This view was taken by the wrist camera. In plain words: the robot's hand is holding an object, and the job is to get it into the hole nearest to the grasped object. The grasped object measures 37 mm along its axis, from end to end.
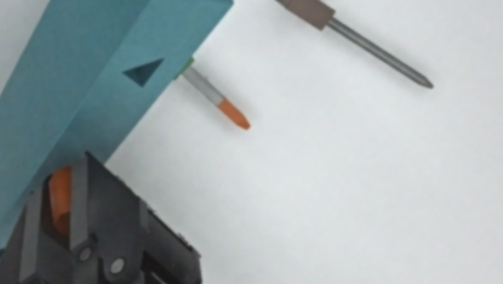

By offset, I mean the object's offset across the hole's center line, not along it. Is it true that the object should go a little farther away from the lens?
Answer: Yes
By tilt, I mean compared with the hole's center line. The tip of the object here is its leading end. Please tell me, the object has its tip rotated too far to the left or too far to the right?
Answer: Too far to the right.
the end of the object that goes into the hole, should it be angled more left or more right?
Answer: left
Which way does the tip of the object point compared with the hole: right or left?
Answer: Right
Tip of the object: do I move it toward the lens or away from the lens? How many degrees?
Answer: Toward the lens, 19°
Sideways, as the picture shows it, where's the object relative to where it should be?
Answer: Too far right
